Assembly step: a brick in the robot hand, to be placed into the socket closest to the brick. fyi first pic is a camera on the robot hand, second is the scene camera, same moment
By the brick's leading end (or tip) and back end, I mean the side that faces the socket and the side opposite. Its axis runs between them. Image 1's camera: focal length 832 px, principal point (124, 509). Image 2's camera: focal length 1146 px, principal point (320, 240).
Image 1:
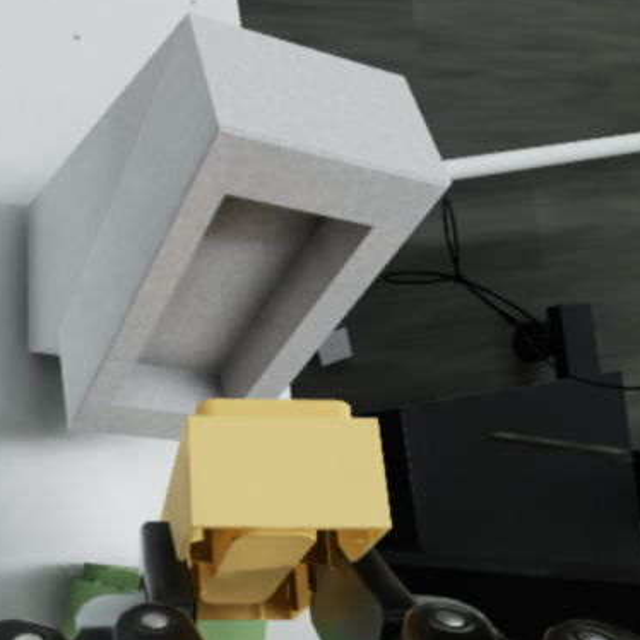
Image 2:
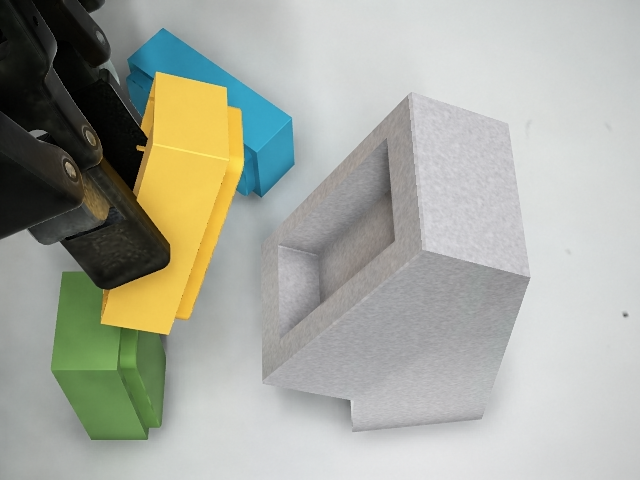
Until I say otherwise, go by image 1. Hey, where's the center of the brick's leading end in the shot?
(245, 467)

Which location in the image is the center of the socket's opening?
(227, 325)

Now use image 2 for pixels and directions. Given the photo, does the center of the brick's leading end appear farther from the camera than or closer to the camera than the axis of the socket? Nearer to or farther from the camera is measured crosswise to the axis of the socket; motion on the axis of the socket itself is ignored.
farther

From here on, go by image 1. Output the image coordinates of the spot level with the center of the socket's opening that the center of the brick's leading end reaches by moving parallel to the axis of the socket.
(215, 335)

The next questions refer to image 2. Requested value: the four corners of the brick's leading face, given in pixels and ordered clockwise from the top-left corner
(241, 103), (245, 165), (187, 325), (187, 261)

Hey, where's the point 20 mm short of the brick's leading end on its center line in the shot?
(141, 203)

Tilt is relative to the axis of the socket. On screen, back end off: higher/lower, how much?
Lower, 3°

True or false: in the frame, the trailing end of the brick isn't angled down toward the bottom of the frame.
False

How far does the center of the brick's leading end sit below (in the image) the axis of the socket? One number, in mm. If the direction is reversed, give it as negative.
+0.9

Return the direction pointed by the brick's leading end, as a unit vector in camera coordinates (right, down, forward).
[0.95, 0.18, 0.27]

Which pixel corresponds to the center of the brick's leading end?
(213, 217)

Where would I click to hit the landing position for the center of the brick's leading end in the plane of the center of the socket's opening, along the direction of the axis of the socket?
(324, 245)

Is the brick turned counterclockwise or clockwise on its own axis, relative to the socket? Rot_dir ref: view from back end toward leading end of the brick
counterclockwise

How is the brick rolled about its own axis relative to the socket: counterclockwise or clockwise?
counterclockwise

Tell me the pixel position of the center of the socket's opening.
(330, 243)

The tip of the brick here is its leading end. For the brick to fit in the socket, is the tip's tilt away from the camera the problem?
No

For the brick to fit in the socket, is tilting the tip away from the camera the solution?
Yes

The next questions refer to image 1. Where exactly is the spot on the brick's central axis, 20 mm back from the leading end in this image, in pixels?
(251, 563)

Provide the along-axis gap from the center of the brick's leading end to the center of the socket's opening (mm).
34.6 mm

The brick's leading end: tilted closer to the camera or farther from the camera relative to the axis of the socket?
closer

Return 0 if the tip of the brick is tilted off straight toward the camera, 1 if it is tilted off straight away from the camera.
0

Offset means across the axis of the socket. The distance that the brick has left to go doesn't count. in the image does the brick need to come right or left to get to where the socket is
right

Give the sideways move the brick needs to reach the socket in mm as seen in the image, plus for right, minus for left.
+3.0 mm
